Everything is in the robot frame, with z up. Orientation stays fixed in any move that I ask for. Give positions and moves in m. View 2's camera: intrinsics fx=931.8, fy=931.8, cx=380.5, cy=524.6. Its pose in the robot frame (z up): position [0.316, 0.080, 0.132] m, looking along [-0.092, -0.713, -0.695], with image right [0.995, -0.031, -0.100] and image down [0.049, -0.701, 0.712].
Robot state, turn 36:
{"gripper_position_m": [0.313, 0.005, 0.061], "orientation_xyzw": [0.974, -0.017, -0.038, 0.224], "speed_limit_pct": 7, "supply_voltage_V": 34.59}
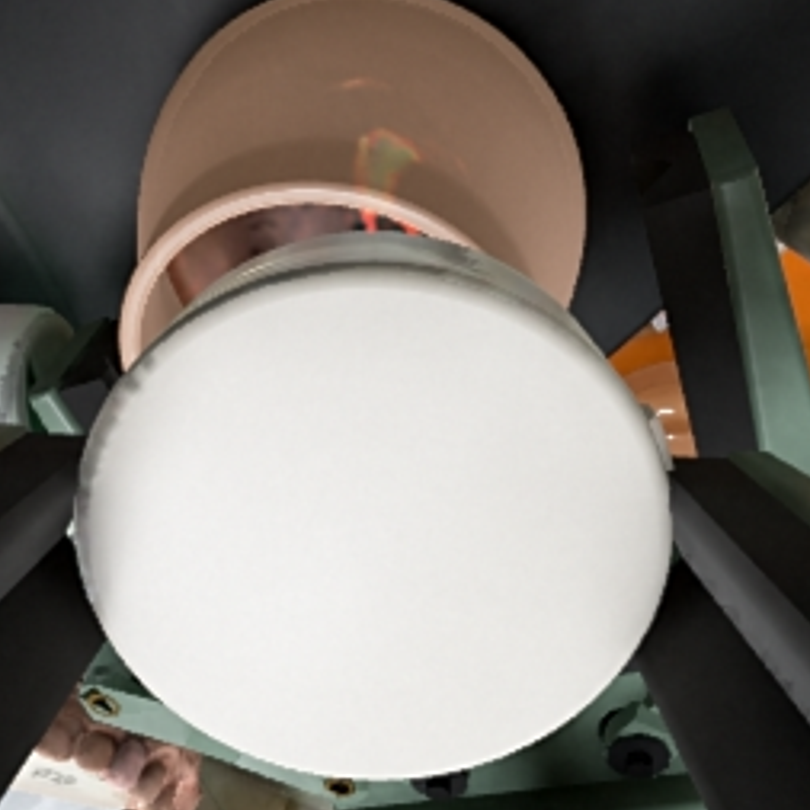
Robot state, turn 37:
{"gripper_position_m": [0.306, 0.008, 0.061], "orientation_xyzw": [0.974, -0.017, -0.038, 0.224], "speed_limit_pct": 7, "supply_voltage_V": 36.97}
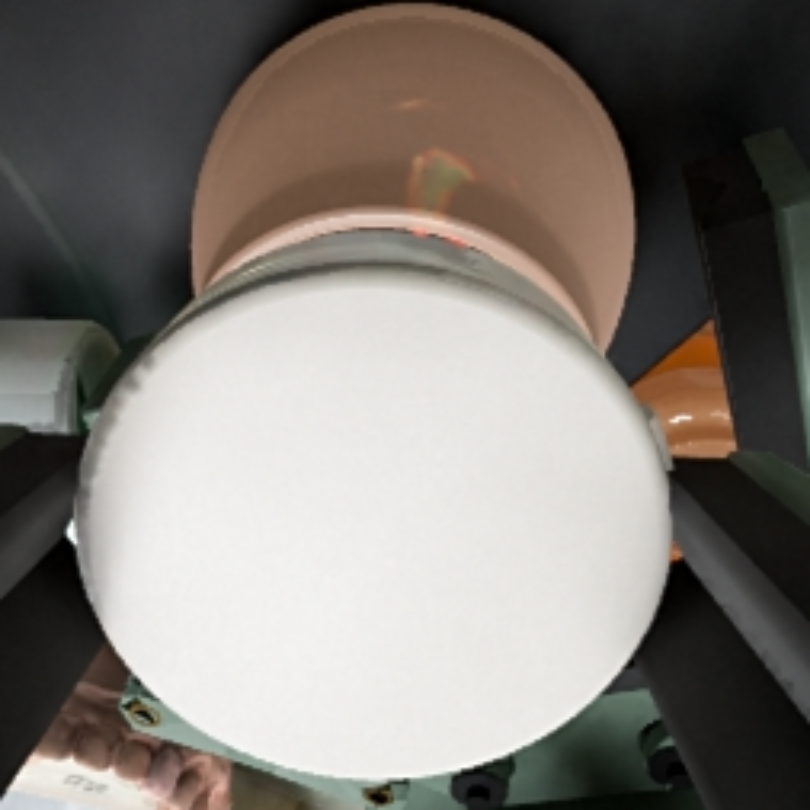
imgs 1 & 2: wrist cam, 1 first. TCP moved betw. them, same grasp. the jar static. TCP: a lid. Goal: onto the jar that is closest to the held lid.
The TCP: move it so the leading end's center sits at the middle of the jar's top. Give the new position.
[0.306, 0.011, 0.050]
